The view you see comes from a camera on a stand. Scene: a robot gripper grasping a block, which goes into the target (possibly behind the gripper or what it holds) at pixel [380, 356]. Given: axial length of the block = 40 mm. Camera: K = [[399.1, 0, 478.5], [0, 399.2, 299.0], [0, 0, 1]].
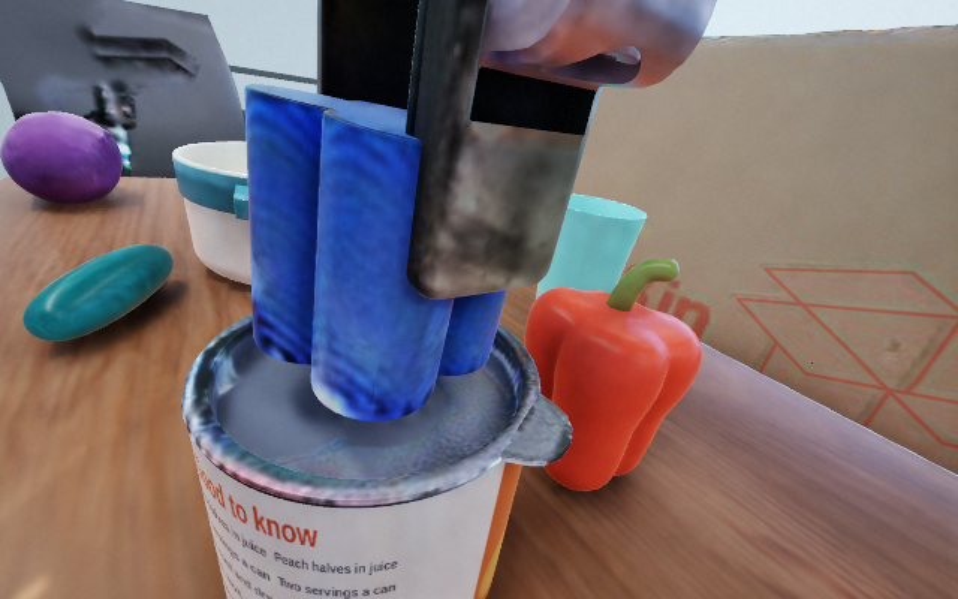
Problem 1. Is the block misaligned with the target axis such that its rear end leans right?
yes

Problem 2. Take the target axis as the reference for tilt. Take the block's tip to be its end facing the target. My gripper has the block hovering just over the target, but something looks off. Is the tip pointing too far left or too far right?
Too far left.

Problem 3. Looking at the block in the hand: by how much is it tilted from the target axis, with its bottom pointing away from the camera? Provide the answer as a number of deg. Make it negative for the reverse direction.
2

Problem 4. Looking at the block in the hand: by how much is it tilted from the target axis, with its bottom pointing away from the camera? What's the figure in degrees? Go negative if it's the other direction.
2

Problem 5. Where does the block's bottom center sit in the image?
(379, 339)

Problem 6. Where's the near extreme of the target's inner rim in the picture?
(376, 478)

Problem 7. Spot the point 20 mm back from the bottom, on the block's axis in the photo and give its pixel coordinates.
(392, 243)

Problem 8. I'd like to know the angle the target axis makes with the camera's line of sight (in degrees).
55°

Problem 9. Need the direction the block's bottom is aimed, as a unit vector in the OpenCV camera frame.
[-0.22, 0.87, 0.44]

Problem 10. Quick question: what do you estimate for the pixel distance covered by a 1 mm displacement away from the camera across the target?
2.9

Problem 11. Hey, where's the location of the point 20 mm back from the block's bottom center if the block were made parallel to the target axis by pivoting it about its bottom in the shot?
(383, 241)

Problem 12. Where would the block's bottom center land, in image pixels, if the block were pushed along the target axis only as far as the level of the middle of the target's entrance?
(379, 356)

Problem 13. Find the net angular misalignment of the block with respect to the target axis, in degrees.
5°
